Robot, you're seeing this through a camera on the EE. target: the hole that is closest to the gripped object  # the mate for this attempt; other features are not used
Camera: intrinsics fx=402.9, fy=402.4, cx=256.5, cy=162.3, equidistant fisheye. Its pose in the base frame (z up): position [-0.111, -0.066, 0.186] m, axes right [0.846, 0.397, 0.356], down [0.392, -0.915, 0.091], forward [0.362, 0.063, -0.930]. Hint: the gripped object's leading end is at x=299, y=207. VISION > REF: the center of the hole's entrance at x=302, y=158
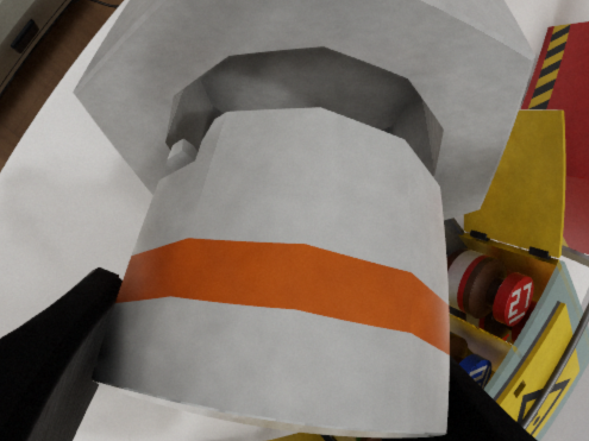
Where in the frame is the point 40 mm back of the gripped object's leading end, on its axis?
x=272, y=383

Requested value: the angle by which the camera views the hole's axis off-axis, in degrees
53.7°

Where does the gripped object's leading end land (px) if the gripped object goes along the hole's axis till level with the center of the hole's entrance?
x=302, y=171

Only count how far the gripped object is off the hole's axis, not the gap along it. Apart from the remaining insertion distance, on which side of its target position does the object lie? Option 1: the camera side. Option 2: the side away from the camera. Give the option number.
2

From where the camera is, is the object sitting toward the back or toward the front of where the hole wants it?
back

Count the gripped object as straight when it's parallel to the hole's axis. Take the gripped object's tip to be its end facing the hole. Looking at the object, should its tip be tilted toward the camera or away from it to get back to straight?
toward

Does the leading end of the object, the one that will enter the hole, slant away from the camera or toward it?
away

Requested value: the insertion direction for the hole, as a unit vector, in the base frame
[0.00, 0.83, -0.56]

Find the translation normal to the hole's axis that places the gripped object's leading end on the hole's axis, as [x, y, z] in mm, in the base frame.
[-3.2, 2.4, 3.6]

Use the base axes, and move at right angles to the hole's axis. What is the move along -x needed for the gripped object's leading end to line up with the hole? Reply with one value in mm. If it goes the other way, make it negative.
+3.2

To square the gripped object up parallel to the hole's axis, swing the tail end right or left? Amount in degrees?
Right, 2.4°

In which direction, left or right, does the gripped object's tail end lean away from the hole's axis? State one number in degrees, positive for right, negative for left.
-2.4
